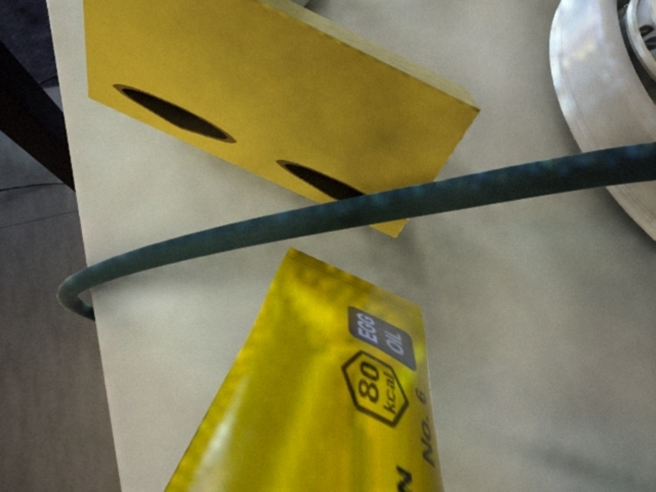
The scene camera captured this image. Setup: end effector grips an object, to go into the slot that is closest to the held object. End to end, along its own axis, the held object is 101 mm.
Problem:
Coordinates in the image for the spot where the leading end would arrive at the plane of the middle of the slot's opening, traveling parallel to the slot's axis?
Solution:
(370, 202)

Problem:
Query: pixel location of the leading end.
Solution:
(355, 277)

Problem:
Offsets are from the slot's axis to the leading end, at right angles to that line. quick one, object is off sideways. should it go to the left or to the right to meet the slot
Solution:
to the left

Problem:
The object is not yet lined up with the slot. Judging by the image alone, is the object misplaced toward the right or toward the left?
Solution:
Toward the right

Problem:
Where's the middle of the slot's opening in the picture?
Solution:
(334, 188)

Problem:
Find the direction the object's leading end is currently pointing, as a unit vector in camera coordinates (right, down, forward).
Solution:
[0.15, -0.42, 0.89]

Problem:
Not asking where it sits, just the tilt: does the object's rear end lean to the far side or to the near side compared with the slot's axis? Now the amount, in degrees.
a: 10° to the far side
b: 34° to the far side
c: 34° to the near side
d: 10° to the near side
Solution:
d

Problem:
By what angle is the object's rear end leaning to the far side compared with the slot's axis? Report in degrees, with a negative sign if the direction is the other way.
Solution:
-10

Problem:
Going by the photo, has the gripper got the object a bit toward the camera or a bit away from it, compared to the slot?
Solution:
A bit away from the camera, 1 mm.

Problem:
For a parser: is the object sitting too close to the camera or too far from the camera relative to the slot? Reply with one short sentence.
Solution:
It is too far from the camera.
